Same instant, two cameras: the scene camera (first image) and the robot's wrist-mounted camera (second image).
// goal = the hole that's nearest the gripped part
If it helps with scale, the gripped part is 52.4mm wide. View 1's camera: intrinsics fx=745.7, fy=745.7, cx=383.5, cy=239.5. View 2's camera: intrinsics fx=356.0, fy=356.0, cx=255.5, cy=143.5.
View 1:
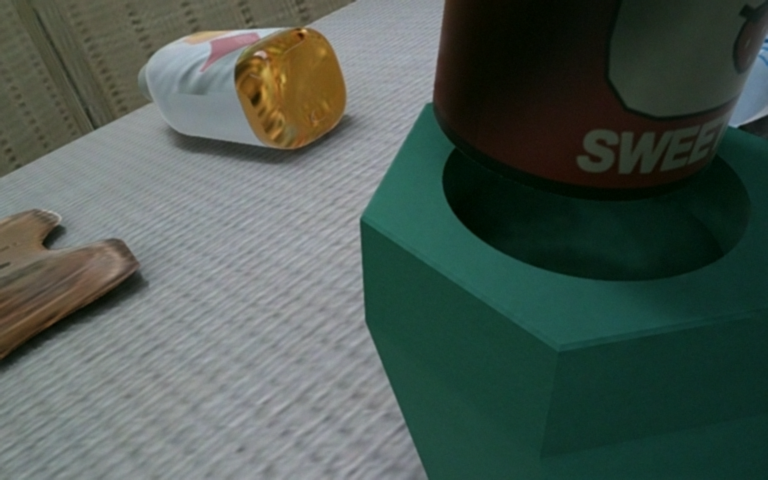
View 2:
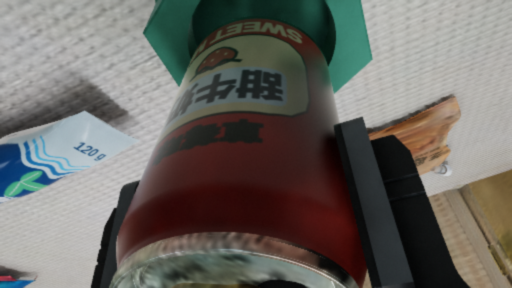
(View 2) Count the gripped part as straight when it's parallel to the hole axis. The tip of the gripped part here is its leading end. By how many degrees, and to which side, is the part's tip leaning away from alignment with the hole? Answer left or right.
4.2 degrees, right
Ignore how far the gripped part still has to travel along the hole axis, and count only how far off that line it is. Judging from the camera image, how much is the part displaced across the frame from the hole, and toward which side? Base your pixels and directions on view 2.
2 mm toward the left
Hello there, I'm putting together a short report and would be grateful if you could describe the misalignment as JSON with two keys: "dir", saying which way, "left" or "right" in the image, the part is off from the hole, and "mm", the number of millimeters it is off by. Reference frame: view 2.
{"dir": "left", "mm": 2}
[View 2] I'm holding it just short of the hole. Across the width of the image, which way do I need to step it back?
To the right.
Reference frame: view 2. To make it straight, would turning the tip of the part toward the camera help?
Yes
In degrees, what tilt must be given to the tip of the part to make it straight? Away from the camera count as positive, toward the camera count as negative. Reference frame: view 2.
-4.0°
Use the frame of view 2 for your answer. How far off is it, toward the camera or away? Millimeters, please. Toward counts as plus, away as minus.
-11 mm
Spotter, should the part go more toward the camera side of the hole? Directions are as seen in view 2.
Yes
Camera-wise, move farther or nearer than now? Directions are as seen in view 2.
Nearer
